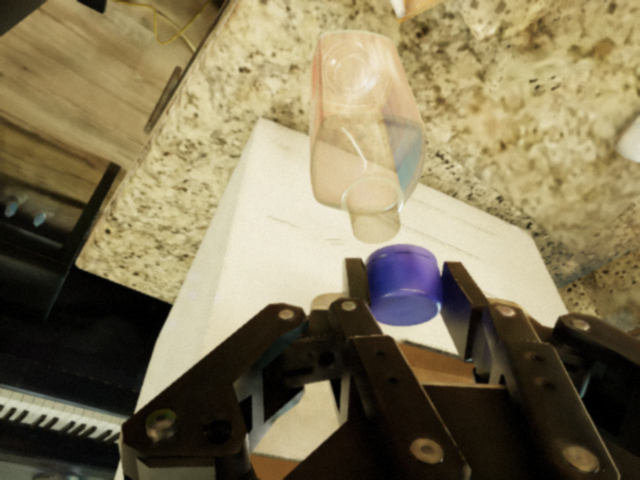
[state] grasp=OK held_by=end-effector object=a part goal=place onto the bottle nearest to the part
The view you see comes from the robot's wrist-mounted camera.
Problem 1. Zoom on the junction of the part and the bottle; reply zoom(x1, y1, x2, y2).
zoom(290, 160, 470, 340)
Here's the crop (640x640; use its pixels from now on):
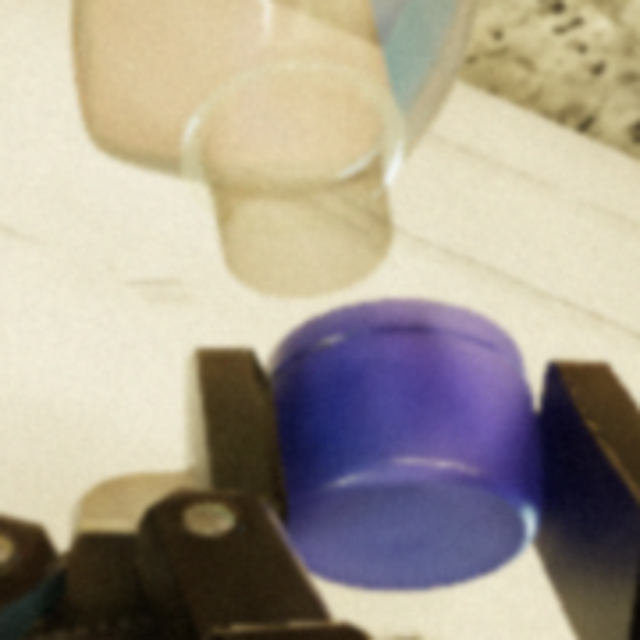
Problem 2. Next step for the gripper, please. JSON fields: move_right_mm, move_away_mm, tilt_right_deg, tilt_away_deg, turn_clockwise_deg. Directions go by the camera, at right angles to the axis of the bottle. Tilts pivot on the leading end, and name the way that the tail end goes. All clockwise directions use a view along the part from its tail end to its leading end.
{"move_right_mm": -7.3, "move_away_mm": 7.3, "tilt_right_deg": 5, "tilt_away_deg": -7, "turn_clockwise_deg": 0}
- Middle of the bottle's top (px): x=307, y=242
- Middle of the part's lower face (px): x=390, y=371
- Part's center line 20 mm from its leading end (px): x=403, y=525
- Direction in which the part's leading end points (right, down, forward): [0.04, -0.80, 0.60]
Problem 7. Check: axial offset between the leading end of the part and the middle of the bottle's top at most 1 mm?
No
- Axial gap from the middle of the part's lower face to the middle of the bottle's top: 30.9 mm
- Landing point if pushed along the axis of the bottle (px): x=354, y=192
